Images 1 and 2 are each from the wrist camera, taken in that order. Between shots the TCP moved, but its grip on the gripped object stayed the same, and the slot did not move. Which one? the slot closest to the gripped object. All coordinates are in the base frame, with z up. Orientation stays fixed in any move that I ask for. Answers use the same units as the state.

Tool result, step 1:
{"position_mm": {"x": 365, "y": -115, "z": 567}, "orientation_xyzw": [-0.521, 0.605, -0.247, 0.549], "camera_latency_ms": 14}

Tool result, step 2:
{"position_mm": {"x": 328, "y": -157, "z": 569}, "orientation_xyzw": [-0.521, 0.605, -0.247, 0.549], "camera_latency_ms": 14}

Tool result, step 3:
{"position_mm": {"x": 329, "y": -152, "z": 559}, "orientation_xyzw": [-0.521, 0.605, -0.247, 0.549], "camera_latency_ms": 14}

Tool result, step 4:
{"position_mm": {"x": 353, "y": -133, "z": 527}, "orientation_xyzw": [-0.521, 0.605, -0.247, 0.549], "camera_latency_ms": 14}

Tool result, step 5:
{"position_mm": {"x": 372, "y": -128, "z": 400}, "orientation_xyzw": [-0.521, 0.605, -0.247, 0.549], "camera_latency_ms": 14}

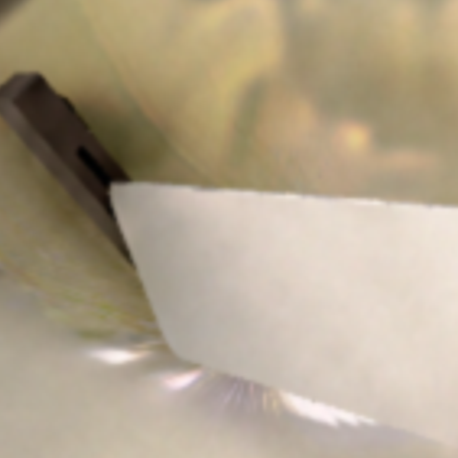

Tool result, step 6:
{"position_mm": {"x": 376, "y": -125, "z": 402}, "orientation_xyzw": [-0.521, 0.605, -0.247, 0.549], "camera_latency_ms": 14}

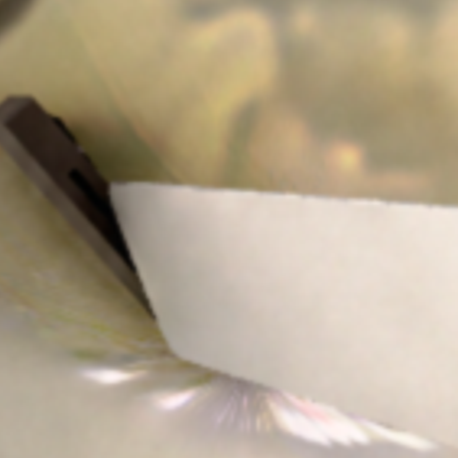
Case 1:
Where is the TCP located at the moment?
{"x": 376, "y": -125, "z": 402}

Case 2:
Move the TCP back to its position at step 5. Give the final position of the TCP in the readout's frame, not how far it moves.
{"x": 372, "y": -128, "z": 400}
